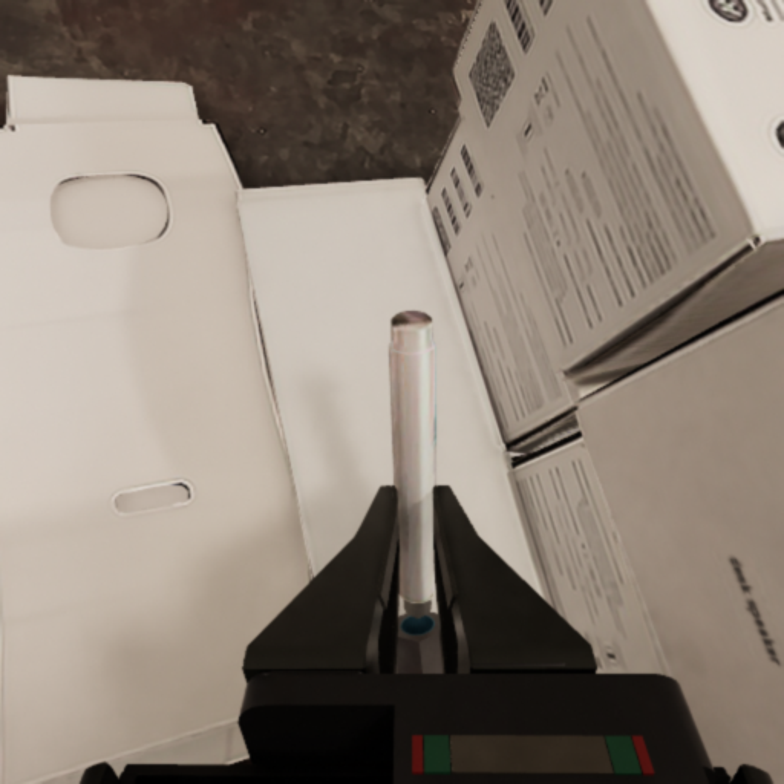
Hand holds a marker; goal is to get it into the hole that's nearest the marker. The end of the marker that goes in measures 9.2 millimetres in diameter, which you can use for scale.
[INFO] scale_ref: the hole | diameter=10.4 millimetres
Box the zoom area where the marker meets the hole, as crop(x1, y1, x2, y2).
crop(330, 490, 490, 650)
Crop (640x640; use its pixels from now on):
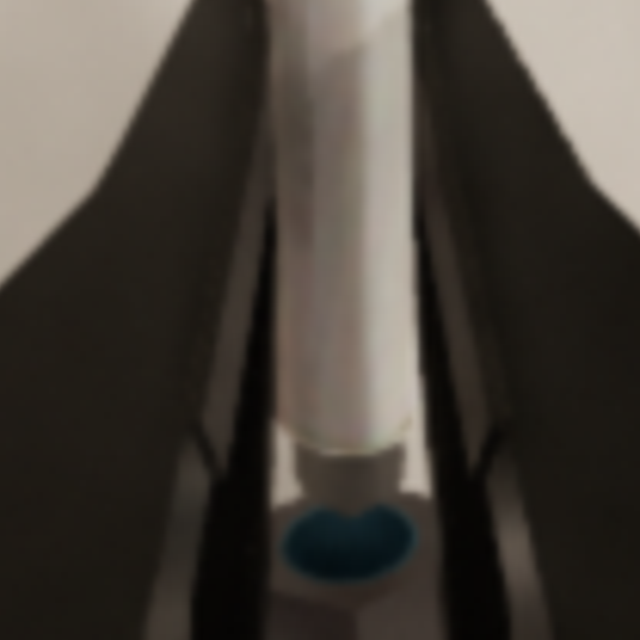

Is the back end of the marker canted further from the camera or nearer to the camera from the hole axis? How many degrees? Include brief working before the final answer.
If it were straight, the marker would be seen about 56° from end-on
It's seen about 42° from end-on
Its back end leans 56 - 42 = 14° nearer to the camera, so its leading end points further from the camera
Final answer: 14° nearer

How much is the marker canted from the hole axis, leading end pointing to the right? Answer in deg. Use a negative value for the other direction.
-4

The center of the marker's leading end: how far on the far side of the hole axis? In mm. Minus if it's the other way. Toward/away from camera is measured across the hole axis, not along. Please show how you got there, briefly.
Leading end at (350, 512), hole at (348, 540)
Gap along the axis ≈ 0.6 mm
Pushed straight in, it lands at (351, 518)
Its miss has a component of 21.8 px further from the camera
Scale that way ≈ 7.22 px/mm
Offset = 21.8 / 7.22 = 3.0 mm
Final answer: 3.0
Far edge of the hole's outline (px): (344, 503)
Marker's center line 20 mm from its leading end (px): (346, 333)
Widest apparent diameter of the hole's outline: 126 px
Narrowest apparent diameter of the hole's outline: 76 px
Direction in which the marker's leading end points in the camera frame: [0.04, 0.89, 0.45]
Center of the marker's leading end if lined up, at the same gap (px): (348, 534)
